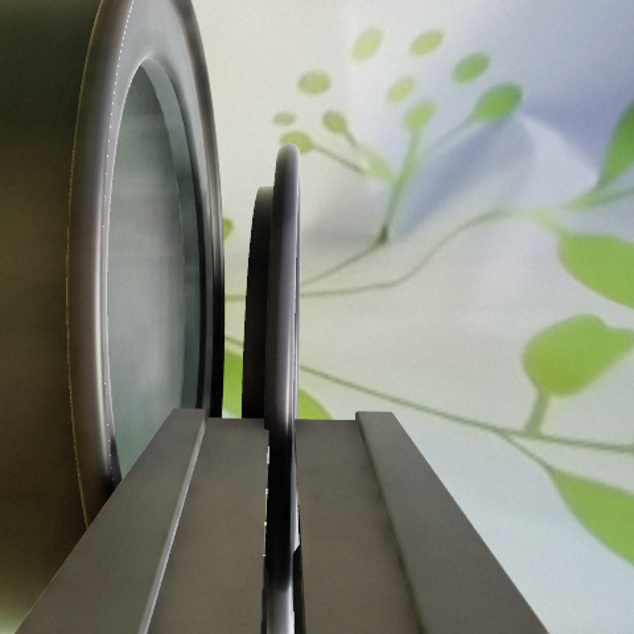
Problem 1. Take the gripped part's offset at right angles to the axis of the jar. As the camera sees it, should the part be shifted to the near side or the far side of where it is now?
the near side

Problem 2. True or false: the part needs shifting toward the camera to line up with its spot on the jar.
True

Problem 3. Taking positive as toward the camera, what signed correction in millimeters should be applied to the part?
+11.8 mm

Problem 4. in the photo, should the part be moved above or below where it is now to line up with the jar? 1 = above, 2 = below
1

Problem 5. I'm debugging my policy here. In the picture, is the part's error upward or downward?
Downward

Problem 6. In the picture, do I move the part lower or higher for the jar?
Move it higher in the picture.
